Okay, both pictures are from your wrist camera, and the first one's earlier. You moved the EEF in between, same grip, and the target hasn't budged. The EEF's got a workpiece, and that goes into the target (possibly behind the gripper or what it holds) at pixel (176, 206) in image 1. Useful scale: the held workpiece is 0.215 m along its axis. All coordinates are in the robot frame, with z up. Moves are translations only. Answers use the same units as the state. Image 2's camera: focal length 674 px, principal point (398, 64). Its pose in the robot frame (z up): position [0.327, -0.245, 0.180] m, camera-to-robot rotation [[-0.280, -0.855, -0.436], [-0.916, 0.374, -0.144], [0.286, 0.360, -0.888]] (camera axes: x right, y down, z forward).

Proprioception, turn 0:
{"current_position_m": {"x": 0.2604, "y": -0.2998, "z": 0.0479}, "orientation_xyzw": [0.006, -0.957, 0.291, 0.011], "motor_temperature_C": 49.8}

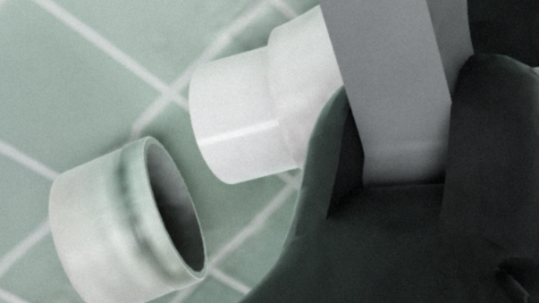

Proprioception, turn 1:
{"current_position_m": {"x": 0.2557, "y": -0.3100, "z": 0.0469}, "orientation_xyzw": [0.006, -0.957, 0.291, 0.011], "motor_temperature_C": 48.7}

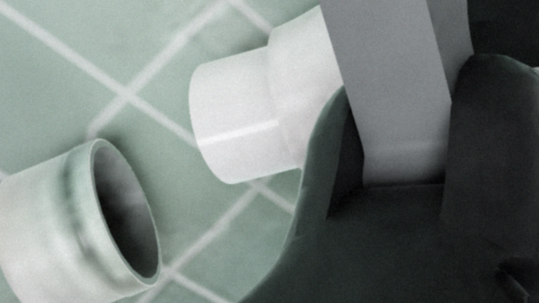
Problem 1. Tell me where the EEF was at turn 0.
{"x": 0.2604, "y": -0.2998, "z": 0.0479}

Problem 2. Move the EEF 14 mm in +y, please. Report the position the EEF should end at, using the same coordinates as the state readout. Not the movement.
{"x": 0.2557, "y": -0.2960, "z": 0.0469}
